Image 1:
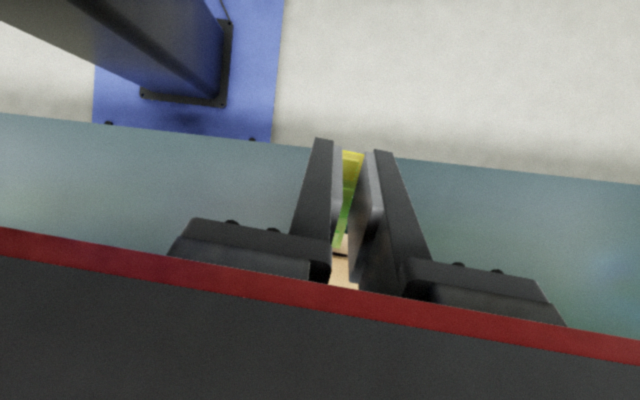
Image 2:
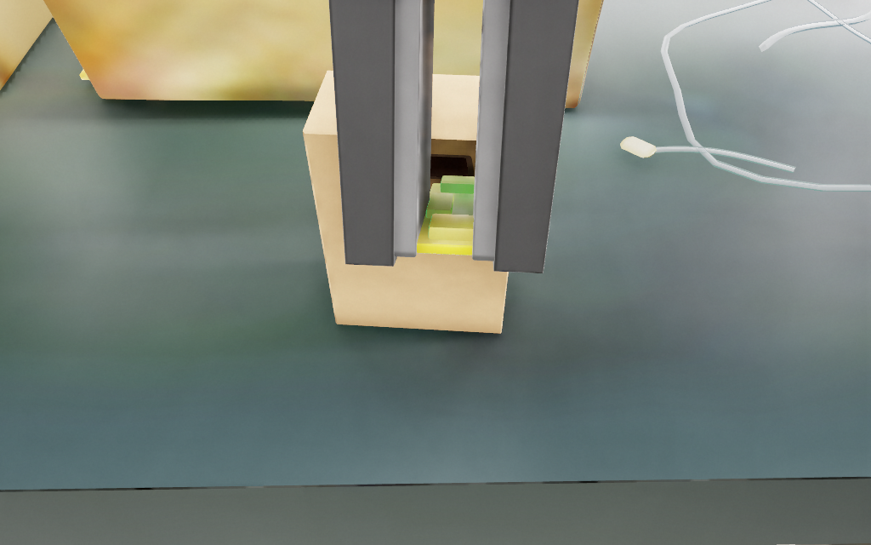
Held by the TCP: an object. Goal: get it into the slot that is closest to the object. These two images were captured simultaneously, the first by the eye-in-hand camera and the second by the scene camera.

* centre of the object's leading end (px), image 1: [328, 247]
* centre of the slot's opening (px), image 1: [334, 253]
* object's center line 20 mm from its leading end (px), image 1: [340, 203]
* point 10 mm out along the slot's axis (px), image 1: [340, 228]
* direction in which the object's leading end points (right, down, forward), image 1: [-0.19, 0.84, 0.51]
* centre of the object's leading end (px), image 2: [454, 183]
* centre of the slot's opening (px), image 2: [442, 167]
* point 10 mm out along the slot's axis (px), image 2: [438, 198]
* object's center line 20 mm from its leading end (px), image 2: [450, 208]
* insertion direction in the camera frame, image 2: [0.07, -0.71, 0.70]
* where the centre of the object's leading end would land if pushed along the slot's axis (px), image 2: [454, 178]
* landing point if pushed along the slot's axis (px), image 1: [327, 250]
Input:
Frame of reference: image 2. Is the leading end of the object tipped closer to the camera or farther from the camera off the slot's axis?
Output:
farther
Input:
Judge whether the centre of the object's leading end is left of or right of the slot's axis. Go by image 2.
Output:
right
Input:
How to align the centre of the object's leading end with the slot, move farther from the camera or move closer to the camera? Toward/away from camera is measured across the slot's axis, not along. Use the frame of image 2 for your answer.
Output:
closer
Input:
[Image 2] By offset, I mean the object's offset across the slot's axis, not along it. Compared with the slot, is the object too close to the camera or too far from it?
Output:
Too far
